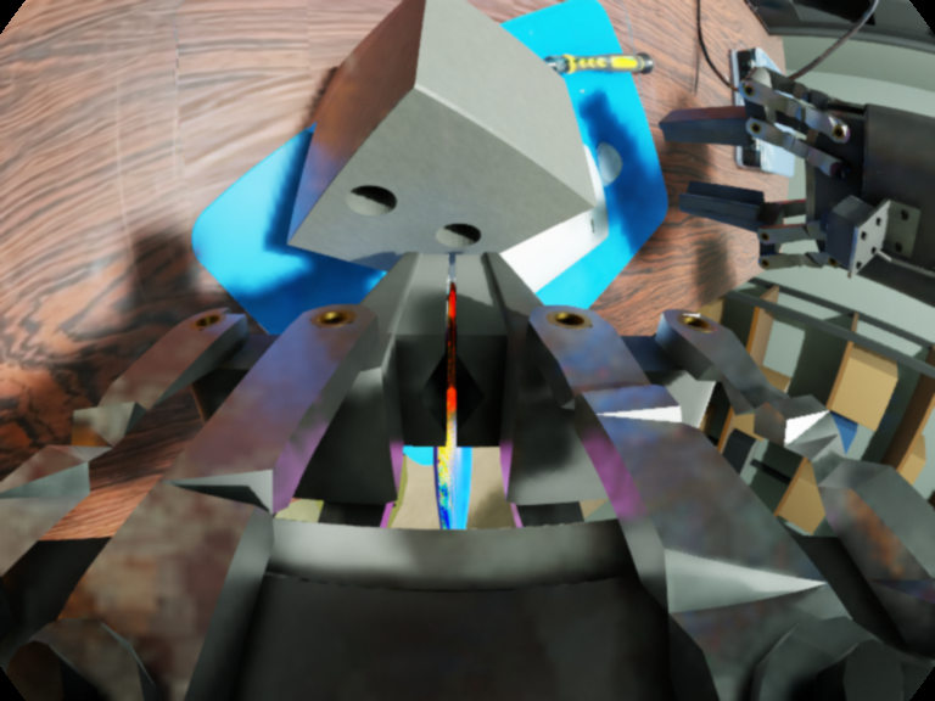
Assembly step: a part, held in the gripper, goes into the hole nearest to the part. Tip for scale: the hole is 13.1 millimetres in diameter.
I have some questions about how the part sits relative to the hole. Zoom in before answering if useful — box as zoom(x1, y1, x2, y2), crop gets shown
zoom(290, 160, 570, 440)
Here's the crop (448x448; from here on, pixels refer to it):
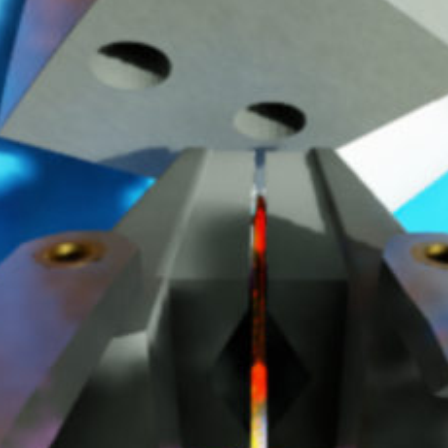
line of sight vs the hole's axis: 58.6°
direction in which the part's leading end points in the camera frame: [0.00, -1.00, -0.08]
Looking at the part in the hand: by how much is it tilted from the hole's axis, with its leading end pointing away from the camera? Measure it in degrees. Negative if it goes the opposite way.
-19.1
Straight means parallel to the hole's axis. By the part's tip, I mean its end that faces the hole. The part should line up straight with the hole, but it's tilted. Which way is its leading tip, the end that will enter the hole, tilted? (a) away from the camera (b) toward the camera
b
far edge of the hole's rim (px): [269, 139]
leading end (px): [260, 195]
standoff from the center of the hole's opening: 14.6 mm
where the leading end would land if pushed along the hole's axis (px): [260, 123]
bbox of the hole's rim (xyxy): [233, 102, 306, 139]
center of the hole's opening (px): [270, 121]
